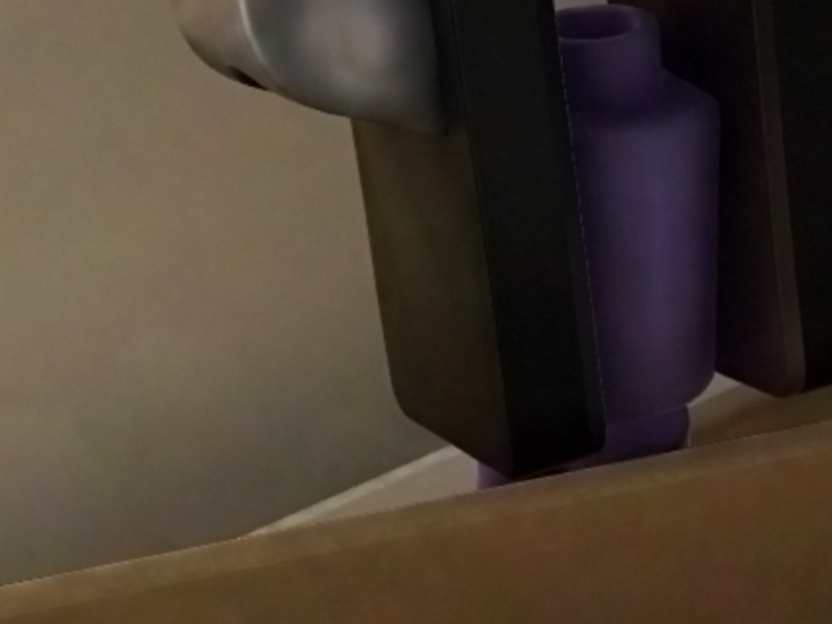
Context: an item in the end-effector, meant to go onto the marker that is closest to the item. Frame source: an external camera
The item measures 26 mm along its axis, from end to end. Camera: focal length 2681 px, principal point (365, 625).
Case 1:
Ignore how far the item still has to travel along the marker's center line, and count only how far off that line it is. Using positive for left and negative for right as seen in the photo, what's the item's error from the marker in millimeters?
-1.2 mm

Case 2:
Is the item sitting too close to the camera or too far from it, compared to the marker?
Too close

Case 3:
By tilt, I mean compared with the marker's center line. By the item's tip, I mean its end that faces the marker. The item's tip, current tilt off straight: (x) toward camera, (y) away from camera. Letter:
x

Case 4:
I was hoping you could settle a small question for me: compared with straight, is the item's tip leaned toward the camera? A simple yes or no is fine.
Yes

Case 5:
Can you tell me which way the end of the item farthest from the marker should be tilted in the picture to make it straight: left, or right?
Right
